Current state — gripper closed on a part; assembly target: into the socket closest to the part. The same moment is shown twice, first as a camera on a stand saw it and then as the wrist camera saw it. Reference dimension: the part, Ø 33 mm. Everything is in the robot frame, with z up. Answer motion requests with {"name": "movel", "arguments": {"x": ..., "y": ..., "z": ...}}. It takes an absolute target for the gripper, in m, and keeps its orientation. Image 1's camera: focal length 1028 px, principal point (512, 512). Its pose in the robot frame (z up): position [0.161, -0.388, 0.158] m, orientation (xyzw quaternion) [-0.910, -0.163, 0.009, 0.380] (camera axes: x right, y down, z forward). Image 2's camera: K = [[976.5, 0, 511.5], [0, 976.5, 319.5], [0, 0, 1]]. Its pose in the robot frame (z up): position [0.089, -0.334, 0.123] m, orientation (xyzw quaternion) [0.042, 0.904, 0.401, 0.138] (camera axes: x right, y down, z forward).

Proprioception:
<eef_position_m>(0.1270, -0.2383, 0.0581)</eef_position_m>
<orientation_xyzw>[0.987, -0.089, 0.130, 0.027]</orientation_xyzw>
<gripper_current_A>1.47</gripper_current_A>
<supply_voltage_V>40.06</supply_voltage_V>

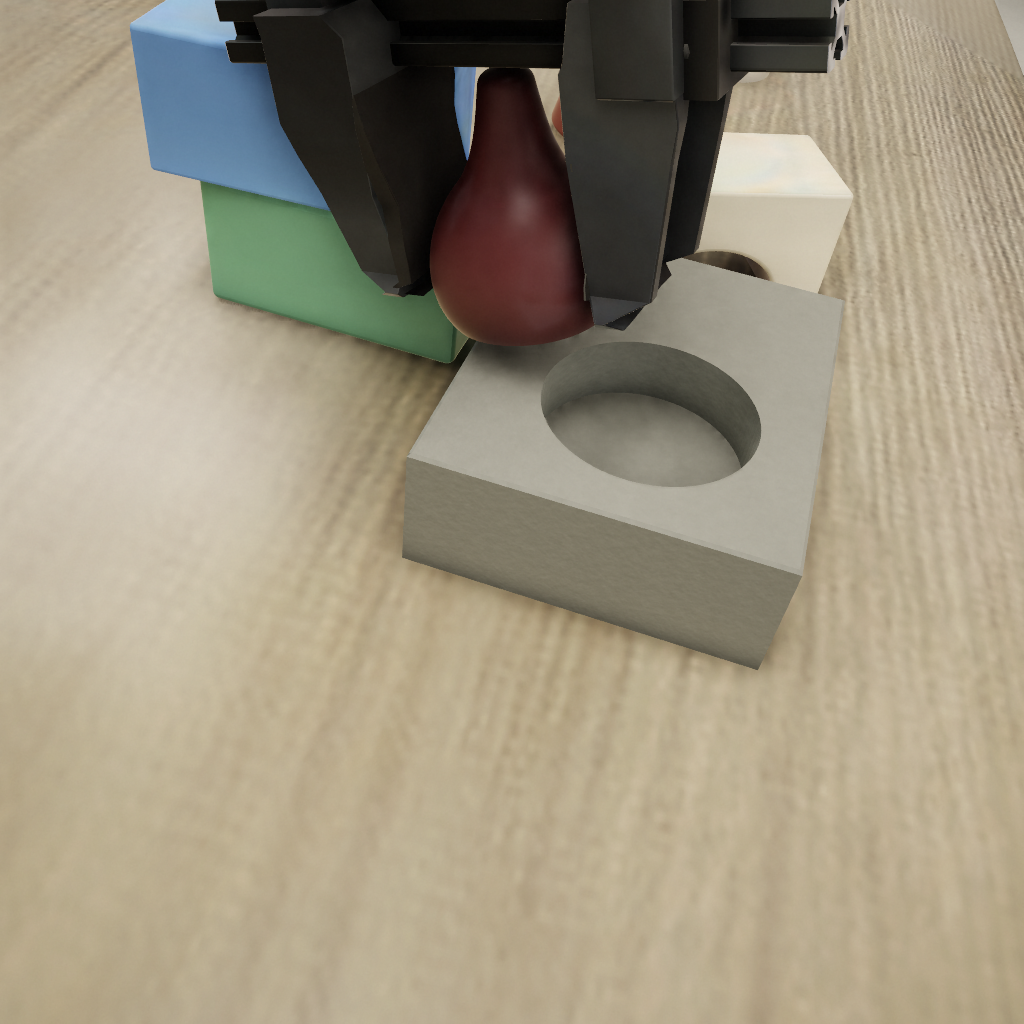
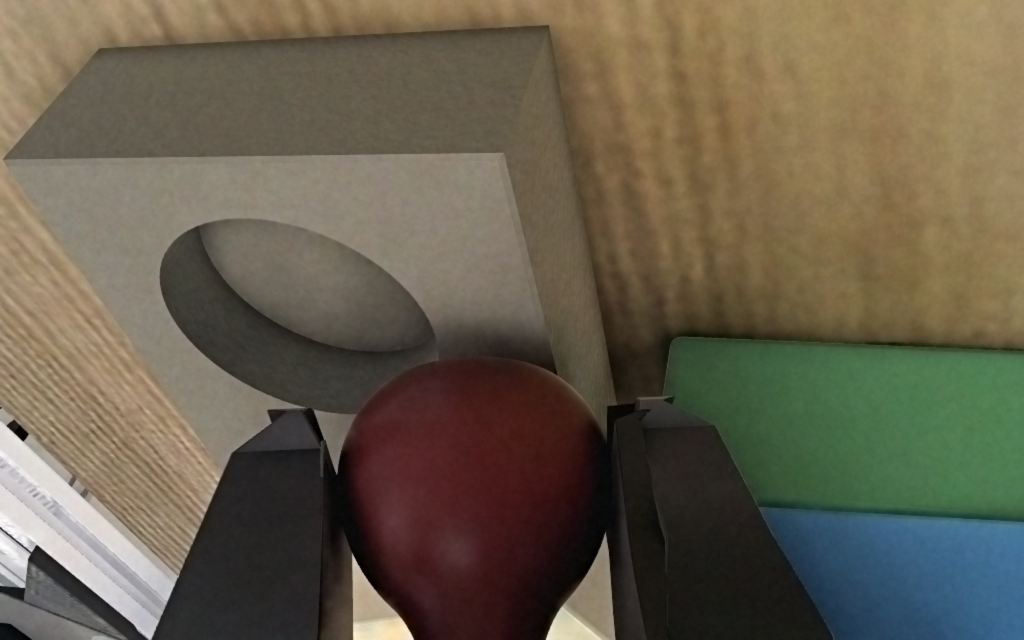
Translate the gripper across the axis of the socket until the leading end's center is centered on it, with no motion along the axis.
{"name": "movel", "arguments": {"x": 0.1522, "y": -0.2455, "z": 0.0581}}
